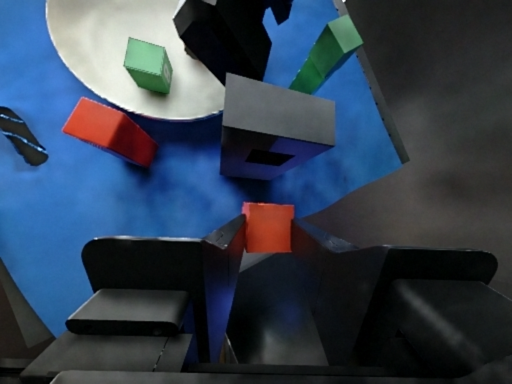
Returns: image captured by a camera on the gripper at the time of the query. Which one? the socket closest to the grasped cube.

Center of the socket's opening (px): (268, 159)
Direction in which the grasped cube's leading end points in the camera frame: [0.06, -1.00, 0.06]
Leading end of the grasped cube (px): (266, 203)

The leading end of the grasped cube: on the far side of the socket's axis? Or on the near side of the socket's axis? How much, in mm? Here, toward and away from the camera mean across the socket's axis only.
Hard to tell from this view: somewhere between 5.0 mm to the near side and 5.0 mm to the far side. I'd look again from closer, or from another side.

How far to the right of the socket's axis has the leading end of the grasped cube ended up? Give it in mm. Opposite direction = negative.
0.2
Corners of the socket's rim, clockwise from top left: (252, 148), (295, 155), (279, 166), (244, 161)

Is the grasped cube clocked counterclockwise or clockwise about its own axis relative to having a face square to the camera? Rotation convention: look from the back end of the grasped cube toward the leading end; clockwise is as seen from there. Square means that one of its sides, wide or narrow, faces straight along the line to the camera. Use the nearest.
Clockwise
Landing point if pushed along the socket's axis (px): (268, 159)

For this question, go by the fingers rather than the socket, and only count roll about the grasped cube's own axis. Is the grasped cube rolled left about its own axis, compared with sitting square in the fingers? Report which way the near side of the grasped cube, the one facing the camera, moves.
No
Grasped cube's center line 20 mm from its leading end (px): (264, 231)
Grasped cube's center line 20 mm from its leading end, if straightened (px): (265, 231)
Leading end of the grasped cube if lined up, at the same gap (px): (266, 203)
